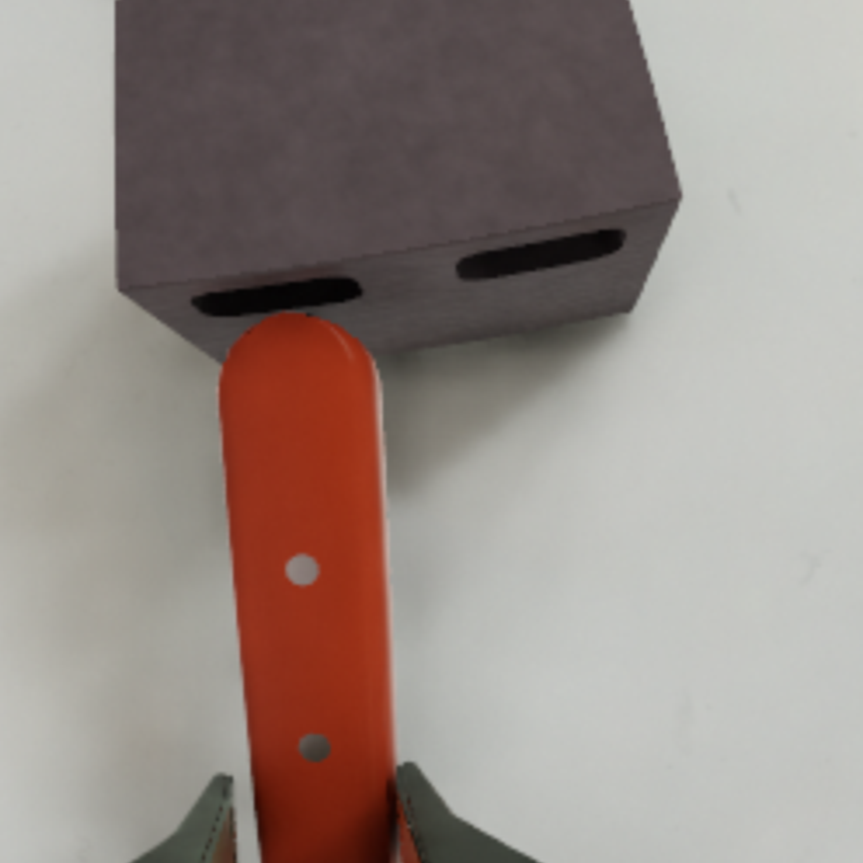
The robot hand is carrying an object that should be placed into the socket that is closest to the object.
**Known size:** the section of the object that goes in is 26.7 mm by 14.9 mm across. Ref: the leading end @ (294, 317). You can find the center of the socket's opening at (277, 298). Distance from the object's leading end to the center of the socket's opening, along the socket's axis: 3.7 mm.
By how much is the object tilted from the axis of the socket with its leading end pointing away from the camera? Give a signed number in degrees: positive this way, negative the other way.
-6

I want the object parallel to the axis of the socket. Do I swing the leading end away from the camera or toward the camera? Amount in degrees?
6 degrees away

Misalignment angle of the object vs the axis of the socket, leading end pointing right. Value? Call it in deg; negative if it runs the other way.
1

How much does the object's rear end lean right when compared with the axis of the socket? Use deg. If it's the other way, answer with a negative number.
-1

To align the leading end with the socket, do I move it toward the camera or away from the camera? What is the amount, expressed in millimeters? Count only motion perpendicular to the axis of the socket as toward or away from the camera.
Can't tell exactly from this view: probably between 6.0 mm toward and 4.0 mm away. A closer look or another angle would help.

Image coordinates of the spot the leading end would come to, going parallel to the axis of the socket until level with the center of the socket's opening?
(292, 297)
